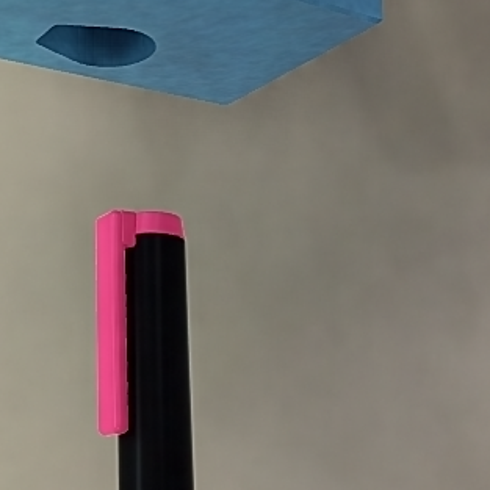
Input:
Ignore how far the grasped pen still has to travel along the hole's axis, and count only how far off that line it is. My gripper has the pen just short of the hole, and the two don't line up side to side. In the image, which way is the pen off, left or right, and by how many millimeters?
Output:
Right, 6.0 mm
